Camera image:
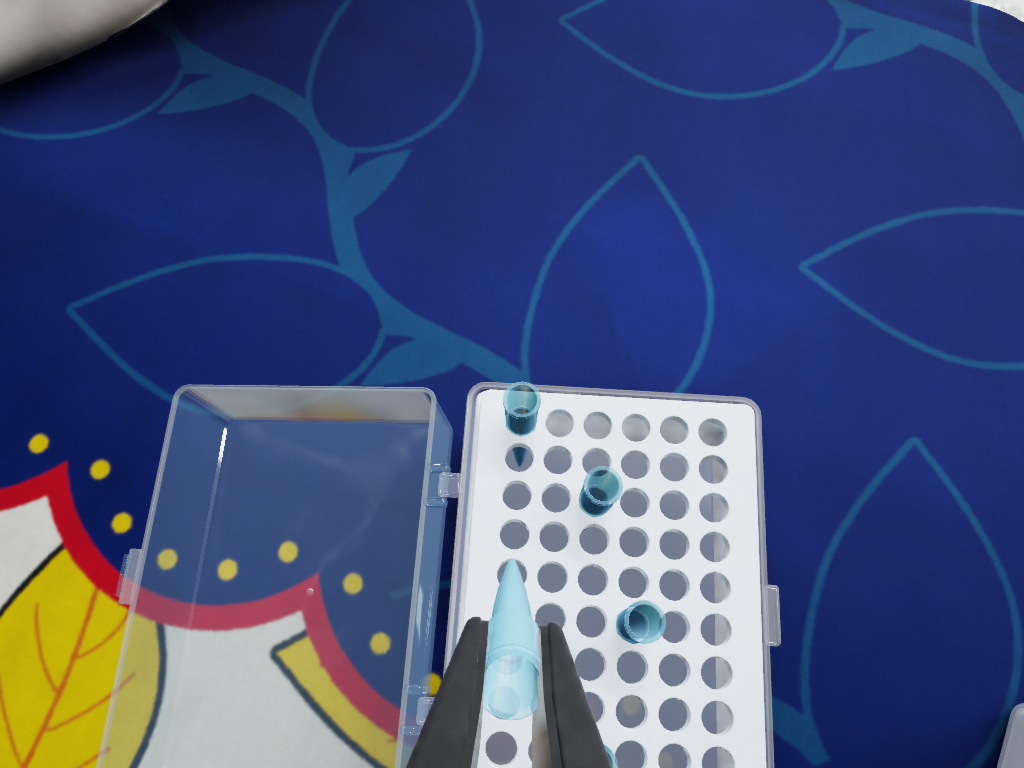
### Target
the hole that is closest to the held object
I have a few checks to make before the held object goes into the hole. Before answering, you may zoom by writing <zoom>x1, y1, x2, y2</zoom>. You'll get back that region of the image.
<zoom>460, 500, 580, 620</zoom>
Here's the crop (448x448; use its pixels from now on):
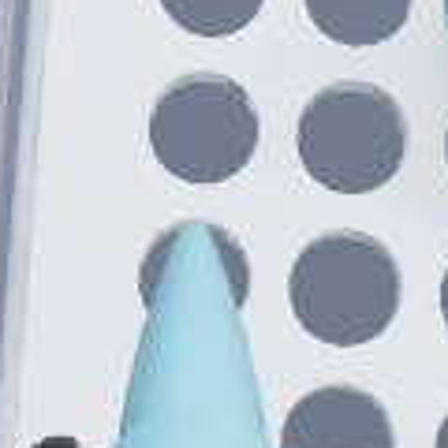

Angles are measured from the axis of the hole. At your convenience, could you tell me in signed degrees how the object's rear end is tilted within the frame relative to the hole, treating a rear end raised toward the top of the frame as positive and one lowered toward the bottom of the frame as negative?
-19°

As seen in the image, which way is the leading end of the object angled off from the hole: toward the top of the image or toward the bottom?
top
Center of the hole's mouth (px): (193, 278)
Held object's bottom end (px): (193, 229)
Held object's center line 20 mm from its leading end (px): (193, 315)
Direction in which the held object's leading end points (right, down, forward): [0.00, 0.00, 1.00]
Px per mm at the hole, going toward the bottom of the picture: 14.6
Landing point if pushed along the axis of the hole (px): (196, 278)
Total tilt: 19°
